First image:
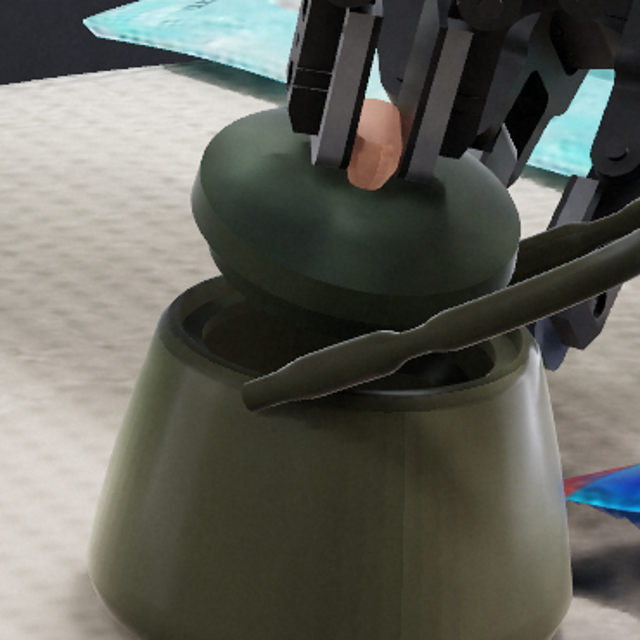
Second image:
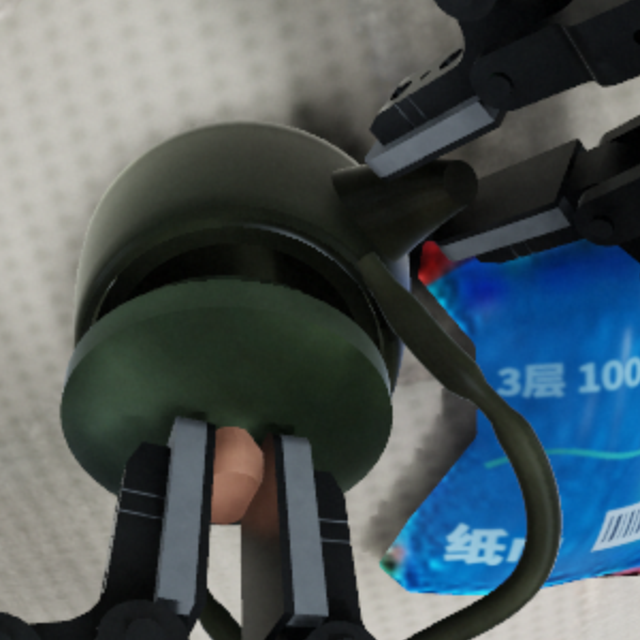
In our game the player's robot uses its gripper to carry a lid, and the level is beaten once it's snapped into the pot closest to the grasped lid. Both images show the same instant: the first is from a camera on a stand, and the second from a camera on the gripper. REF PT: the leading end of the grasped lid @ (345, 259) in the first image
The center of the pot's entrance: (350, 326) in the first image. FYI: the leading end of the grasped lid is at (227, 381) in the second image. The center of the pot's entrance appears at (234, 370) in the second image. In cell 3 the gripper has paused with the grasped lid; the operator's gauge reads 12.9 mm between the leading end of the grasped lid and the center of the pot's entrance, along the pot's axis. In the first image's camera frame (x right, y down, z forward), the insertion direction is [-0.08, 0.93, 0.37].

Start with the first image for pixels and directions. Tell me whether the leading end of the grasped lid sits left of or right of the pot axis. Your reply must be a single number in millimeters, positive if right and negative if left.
-2.3

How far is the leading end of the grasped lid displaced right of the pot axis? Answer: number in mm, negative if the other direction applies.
-2.3

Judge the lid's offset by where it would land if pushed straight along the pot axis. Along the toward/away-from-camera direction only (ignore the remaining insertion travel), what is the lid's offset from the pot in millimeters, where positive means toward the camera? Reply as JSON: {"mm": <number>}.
{"mm": -3.6}

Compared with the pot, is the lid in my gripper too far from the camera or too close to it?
It's too far from the camera.

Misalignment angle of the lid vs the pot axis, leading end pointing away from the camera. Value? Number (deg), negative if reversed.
14

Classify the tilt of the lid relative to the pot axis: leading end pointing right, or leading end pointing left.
Left

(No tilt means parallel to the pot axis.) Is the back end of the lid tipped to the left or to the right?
right
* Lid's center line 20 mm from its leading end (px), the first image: (366, 177)
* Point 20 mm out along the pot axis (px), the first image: (359, 232)
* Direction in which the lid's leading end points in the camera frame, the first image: [-0.21, 0.79, 0.57]
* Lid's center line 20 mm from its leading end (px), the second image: (225, 454)
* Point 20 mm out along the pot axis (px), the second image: (229, 416)
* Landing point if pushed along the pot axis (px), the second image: (230, 354)
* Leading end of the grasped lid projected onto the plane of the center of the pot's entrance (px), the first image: (340, 319)

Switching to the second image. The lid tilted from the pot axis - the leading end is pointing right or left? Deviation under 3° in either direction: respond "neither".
Left

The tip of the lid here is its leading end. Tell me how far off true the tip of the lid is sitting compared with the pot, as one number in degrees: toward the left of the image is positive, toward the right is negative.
4°
